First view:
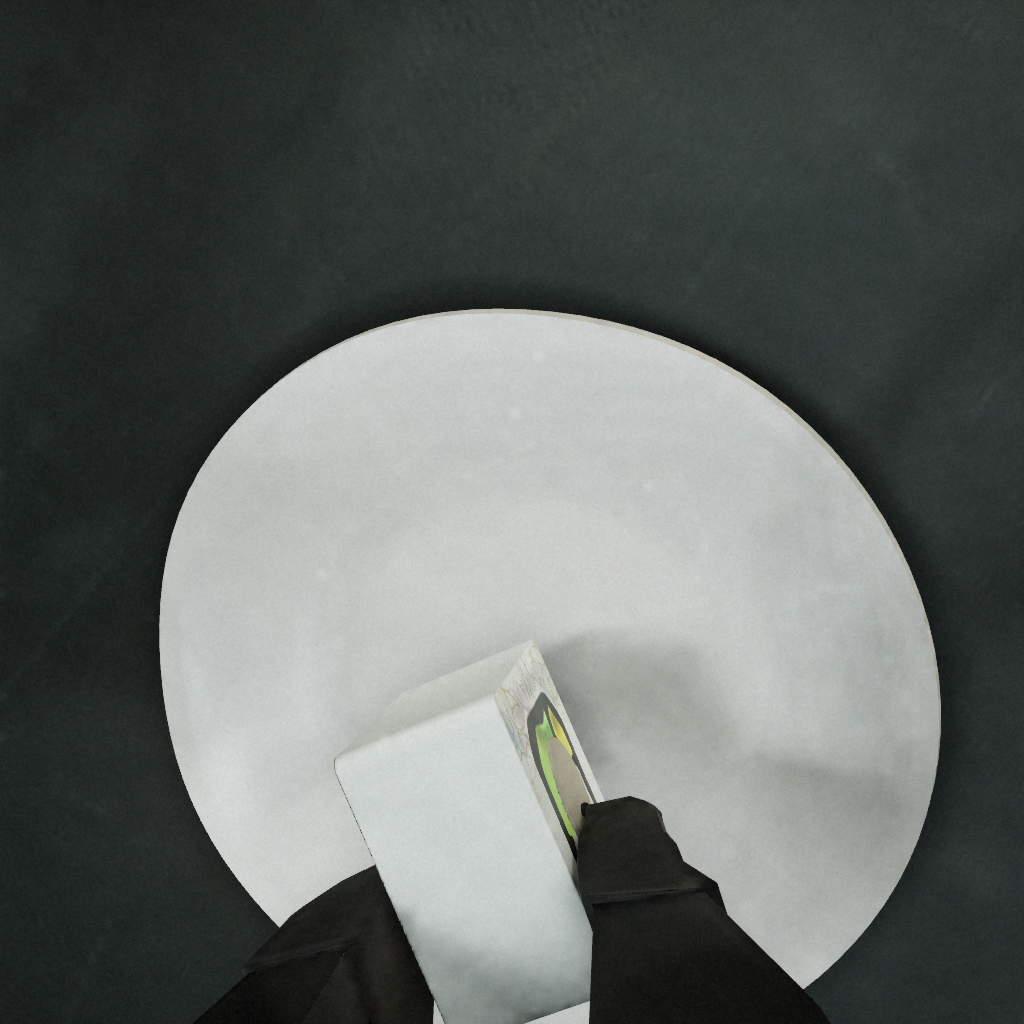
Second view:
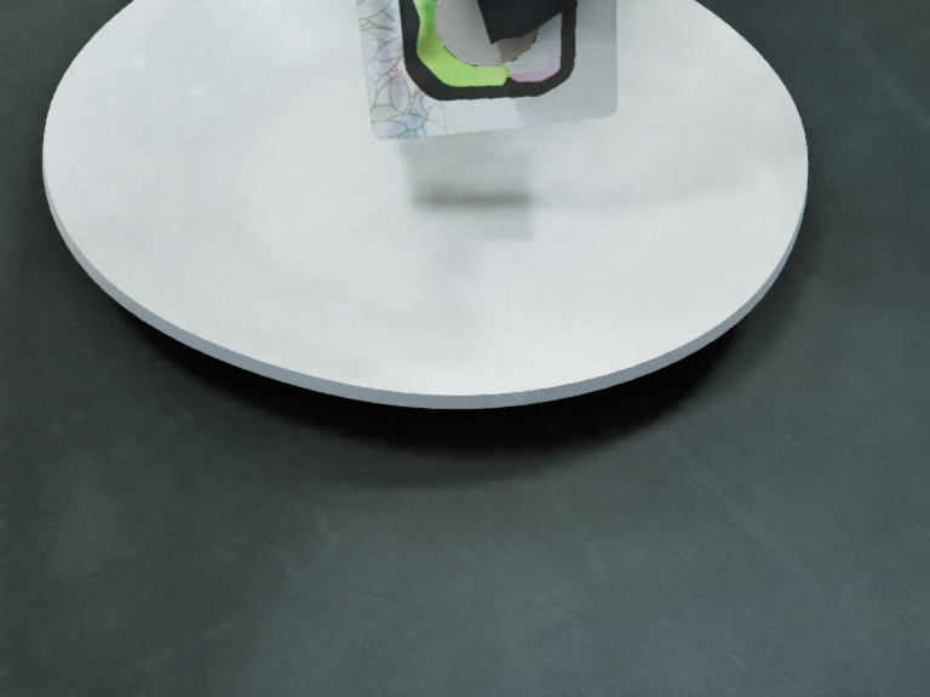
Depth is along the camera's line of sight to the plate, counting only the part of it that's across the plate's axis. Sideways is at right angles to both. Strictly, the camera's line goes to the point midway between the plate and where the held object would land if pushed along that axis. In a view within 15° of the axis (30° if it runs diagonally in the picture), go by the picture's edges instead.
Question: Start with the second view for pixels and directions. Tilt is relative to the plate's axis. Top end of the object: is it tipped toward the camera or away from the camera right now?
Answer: away

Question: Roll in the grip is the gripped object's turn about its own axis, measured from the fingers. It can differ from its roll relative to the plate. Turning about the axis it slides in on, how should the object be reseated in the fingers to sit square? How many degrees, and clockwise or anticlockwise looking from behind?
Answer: 9 degrees clockwise

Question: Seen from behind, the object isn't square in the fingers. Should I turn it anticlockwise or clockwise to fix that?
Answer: clockwise

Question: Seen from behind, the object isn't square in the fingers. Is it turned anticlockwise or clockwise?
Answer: anticlockwise

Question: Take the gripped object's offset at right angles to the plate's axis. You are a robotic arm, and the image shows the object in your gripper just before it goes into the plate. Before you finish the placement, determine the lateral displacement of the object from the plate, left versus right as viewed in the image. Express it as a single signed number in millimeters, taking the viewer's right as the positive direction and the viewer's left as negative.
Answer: +8.7 mm

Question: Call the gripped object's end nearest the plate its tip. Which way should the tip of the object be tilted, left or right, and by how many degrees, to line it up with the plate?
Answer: Left, 8 degrees
